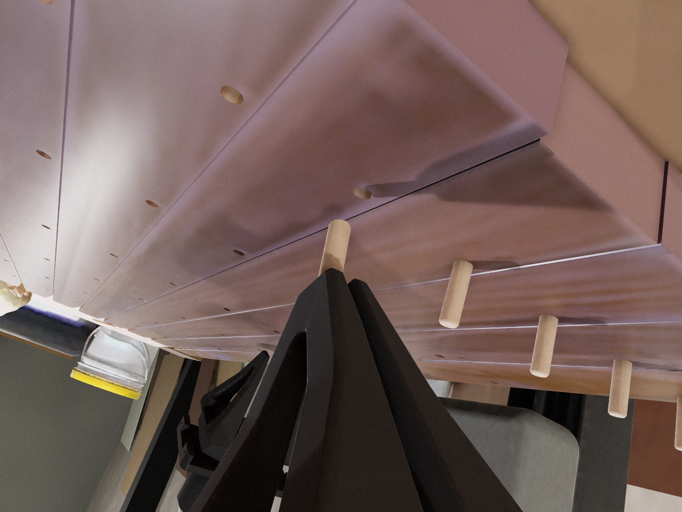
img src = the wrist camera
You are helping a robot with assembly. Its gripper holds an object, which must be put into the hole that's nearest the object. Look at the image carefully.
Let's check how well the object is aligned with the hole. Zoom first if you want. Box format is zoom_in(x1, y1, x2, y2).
zoom_in(280, 160, 400, 280)
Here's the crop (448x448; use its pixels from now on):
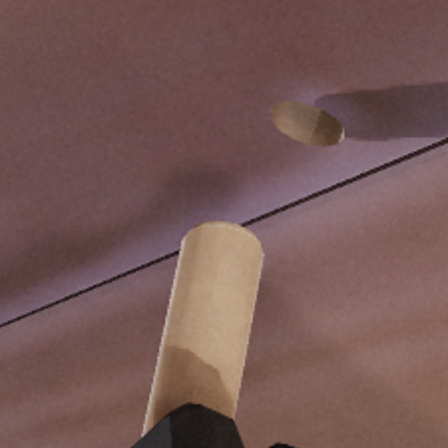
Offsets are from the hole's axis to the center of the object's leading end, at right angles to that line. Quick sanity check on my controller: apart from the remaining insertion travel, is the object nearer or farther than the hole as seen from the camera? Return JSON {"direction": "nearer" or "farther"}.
{"direction": "farther"}
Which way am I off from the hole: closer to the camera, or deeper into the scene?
Deeper into the scene.
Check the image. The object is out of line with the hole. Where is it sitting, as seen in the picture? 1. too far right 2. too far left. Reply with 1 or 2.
2
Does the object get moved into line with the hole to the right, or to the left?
right
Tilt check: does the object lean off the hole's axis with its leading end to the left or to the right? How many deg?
Left, 8°
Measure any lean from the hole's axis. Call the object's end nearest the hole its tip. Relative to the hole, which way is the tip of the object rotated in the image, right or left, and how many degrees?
Left, 8 degrees
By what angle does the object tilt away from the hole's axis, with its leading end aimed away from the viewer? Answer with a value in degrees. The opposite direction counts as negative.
5
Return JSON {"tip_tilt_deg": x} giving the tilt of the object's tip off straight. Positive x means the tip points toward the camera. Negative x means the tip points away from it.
{"tip_tilt_deg": -5}
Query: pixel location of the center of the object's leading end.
(225, 238)
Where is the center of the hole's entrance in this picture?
(307, 124)
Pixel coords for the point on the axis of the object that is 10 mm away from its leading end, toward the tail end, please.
(199, 367)
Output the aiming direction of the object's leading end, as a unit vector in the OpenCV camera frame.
[0.17, -0.89, 0.43]
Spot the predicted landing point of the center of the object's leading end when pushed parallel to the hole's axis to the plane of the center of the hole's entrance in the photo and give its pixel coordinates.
(266, 127)
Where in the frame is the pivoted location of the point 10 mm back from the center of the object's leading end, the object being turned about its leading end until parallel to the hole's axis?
(177, 366)
